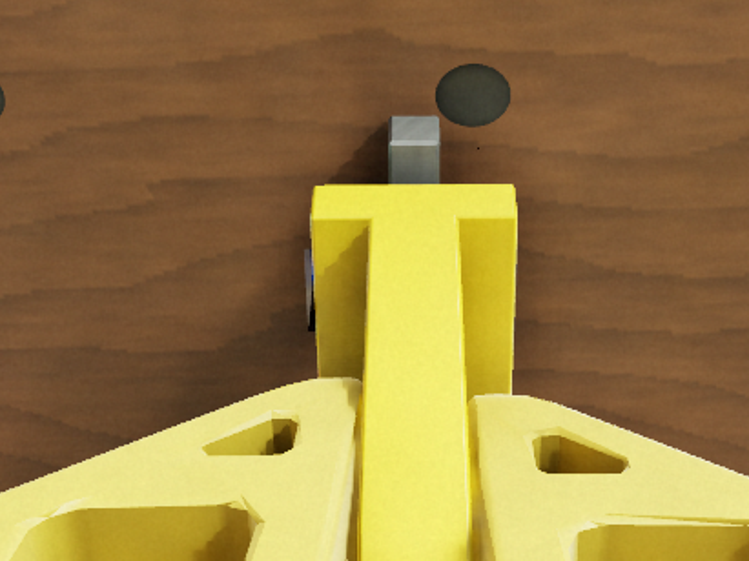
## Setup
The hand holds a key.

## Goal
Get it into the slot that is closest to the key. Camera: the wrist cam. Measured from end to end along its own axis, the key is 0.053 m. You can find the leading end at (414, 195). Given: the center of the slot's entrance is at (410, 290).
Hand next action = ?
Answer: Shift the key 10.6 mm away from the camera. Then guide it straight in.
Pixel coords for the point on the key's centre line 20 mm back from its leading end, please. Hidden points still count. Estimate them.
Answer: (415, 364)
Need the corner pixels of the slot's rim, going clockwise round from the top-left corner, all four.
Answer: (304, 249), (516, 249), (513, 328), (309, 329)
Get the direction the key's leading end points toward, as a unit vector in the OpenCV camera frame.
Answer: [-0.01, -0.50, 0.86]
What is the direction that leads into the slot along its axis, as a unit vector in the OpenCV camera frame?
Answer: [-0.01, -0.52, 0.86]
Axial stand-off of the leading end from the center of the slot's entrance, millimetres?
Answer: 0.7 mm
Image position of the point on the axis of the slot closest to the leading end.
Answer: (410, 295)
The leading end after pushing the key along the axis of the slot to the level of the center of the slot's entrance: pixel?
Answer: (414, 190)
